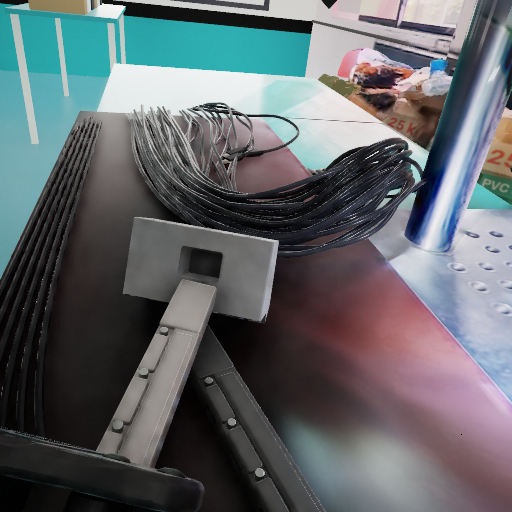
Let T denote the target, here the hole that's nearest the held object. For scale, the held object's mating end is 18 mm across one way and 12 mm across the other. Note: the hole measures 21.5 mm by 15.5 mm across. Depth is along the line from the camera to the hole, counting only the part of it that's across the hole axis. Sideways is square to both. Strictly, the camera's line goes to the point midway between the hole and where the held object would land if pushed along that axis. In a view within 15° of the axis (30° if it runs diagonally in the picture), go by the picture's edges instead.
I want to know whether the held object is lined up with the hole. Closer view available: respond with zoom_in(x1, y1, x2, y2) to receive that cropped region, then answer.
zoom_in(80, 180, 300, 400)
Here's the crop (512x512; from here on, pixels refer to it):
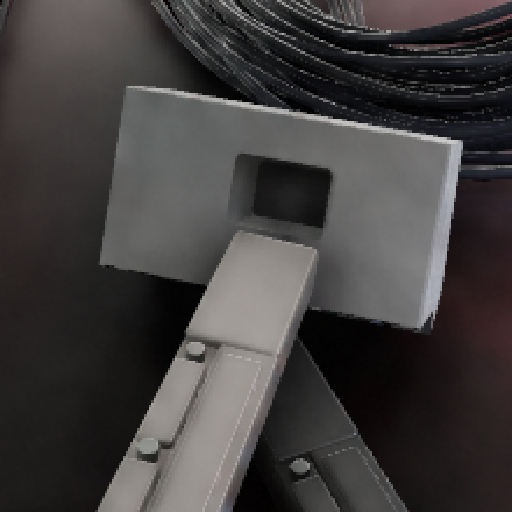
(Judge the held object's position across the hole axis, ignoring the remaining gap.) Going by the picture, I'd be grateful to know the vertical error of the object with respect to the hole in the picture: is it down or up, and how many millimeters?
Down, 12 mm
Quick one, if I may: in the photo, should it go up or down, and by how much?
Up, 12 mm
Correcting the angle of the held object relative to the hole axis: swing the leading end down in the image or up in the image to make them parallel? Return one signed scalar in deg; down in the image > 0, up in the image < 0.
+26
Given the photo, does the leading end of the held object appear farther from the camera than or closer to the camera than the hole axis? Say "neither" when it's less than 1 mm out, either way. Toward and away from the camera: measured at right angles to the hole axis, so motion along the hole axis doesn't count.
farther
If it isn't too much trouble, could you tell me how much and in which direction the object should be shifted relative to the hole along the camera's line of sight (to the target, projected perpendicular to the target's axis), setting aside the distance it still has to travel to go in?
5 mm toward the camera
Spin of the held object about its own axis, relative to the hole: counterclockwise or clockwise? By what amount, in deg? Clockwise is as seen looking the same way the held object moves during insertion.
clockwise, 5°
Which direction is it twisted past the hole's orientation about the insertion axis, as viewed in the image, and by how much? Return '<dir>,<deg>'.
clockwise,5
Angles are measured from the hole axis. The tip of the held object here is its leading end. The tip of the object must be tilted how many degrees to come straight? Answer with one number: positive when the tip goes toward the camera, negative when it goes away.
-13°
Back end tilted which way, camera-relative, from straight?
Away from the camera.
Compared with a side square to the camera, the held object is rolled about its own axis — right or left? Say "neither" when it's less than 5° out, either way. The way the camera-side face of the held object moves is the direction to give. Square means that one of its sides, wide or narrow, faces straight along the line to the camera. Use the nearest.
left
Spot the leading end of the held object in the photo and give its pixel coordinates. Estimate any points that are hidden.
(275,259)
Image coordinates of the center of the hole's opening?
(278,196)
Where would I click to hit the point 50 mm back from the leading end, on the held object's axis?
(198,436)
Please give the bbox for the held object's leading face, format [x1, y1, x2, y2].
[232, 227, 320, 290]
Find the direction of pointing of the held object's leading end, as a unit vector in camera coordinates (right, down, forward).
[0.15, -0.53, 0.83]
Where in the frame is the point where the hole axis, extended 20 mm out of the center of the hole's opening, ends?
(250,204)
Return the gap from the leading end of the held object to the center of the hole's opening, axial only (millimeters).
3 mm
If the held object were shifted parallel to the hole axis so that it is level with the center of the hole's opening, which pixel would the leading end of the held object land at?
(279,257)
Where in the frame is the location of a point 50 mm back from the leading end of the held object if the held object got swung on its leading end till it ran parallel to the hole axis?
(190,301)
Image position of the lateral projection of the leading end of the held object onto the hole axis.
(274,197)
